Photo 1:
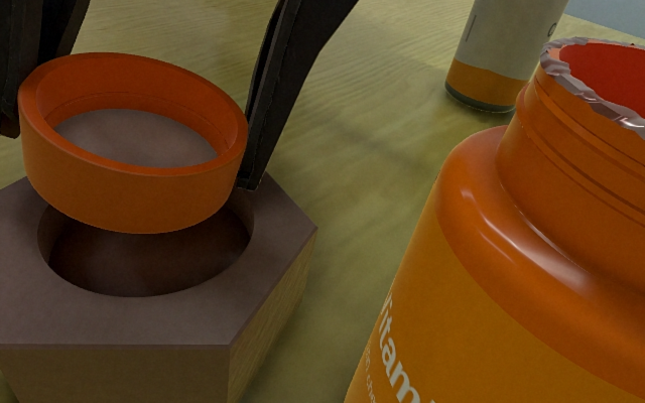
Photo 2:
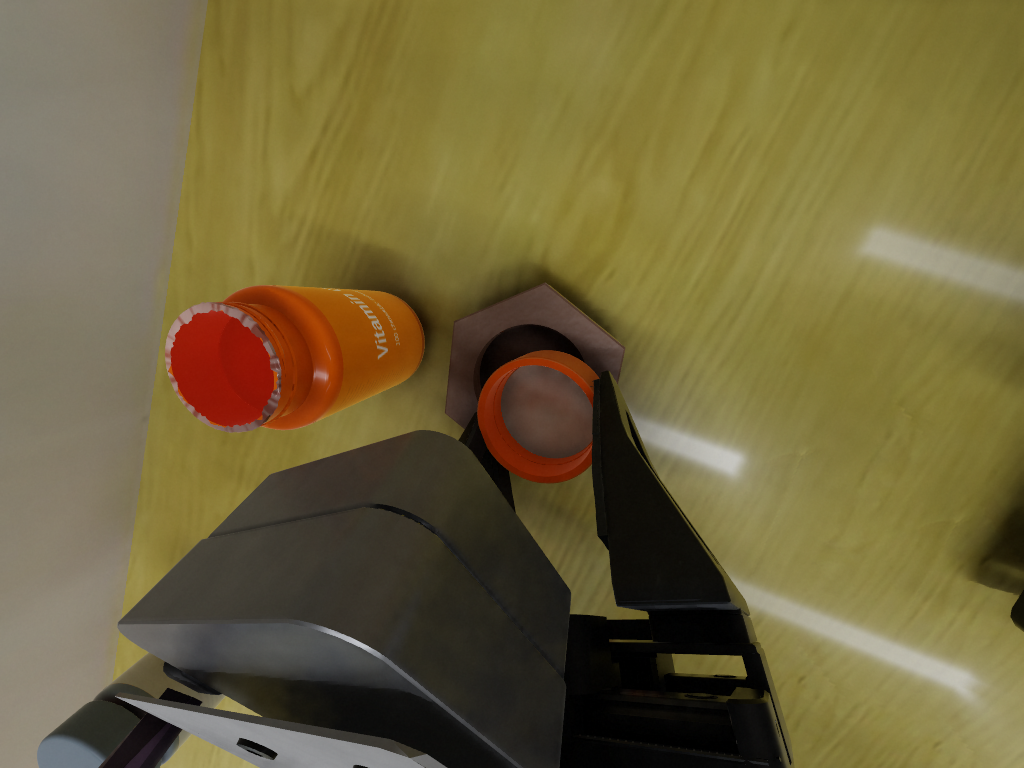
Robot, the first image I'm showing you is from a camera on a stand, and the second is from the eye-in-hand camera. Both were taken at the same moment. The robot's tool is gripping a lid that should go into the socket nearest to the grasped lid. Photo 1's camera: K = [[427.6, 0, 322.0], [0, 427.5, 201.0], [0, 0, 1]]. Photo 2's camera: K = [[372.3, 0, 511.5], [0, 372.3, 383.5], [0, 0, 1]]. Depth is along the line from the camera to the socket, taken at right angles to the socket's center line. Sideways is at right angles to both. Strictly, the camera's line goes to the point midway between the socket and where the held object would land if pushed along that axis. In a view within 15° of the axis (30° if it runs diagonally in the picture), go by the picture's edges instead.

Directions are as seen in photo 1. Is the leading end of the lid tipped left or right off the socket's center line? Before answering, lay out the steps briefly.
Leading end at (138, 165)
10 mm back along its center line: (142, 135)
If it were straight, that would be at (134, 133)
The difference has a component of 8.0 px right
At about 4.33 px/mm, that's 8.0 / 4.33 = 1.8 mm
Its rear end leans asin(1.8 / 10) = 10° that way, so its leading end points left
Answer: Left

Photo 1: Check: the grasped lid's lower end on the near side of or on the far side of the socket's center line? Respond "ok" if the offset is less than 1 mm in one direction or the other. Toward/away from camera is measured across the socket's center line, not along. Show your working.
Photo 1: leading end at (138, 165), socket at (154, 216)
Photo 2: leading end at (550, 408), socket at (529, 382)
Let g be the gap along the axis, d the offset away from photo 1's camera, and s the offset to the right in photo 1
s ≈ -2.3 mm
In photo 1 it looks 13.8 mm out along the axis: 0.75 g + 0.67 d + 0.01 s = 13.8
In photo 2 it looks 13.1 mm across the axis (right is positive): 0.92 d - 0.39 s = 13.1
Solving: g = 6.6 mm, d = 13.3 mm
Answer: Far side
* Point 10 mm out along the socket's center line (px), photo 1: (150, 185)
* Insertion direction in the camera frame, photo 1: [-0.17, 0.76, 0.62]
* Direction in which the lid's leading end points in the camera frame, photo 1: [-0.37, 0.71, 0.60]
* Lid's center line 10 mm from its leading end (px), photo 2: (543, 415)
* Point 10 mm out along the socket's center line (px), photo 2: (526, 387)
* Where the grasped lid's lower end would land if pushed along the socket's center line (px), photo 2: (551, 403)
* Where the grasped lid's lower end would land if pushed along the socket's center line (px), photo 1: (140, 186)
